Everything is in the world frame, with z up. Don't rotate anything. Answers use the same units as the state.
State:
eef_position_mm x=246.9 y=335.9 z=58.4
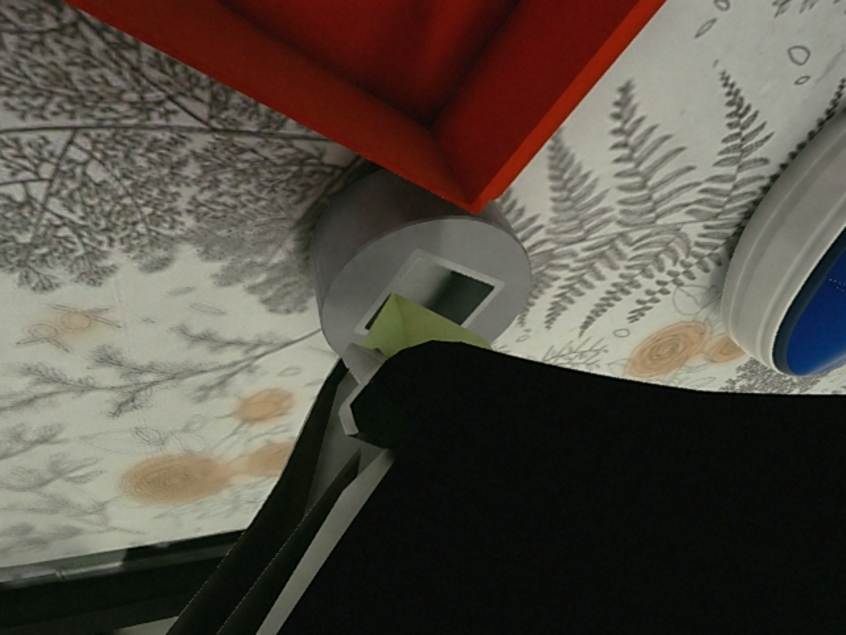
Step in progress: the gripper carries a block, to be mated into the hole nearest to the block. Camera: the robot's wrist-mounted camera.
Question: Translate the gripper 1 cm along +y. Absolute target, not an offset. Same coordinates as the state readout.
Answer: x=246.9 y=345.9 z=58.4
